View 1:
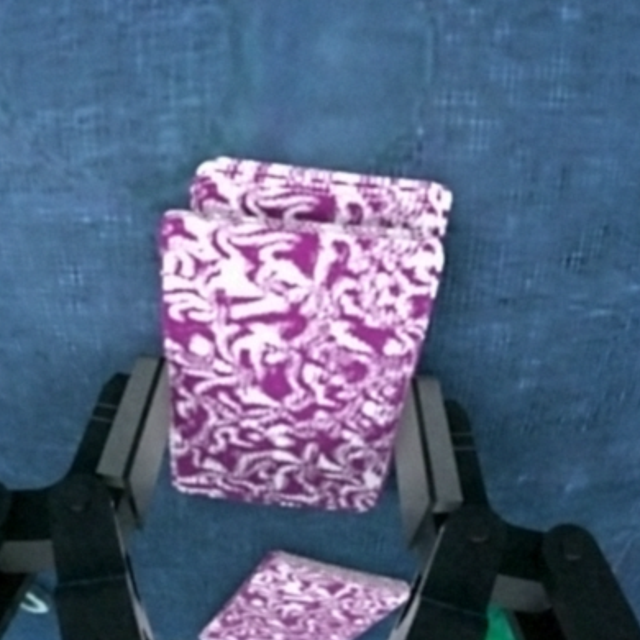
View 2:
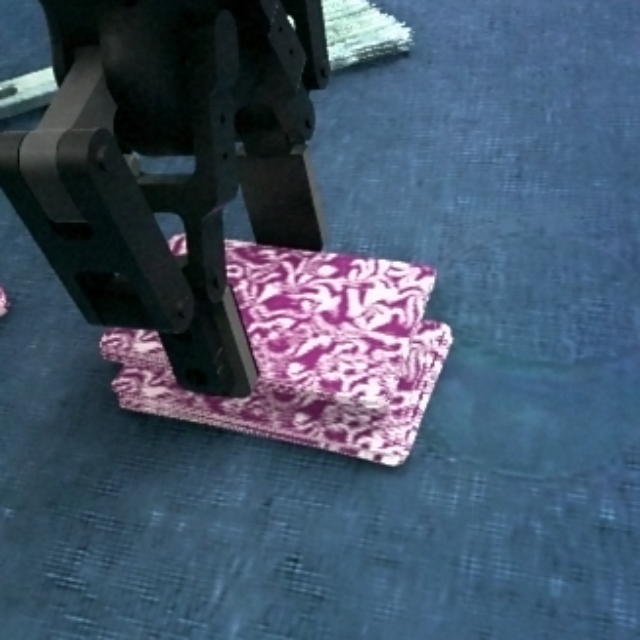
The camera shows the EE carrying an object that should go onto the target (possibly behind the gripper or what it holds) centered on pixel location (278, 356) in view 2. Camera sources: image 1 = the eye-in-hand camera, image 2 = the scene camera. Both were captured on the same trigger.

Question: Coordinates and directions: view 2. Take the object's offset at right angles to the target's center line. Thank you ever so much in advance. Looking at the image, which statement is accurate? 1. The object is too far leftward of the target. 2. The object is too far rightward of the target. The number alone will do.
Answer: 1

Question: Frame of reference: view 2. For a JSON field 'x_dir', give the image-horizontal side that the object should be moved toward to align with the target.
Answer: right

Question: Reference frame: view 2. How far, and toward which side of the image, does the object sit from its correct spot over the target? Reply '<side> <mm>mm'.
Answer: left 2.1mm

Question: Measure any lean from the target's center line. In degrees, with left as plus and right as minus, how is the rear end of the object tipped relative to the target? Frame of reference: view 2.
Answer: +2°

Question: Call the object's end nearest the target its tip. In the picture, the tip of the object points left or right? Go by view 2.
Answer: right

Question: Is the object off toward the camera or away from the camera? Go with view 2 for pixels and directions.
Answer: away from the camera

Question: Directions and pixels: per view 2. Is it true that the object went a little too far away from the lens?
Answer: Yes
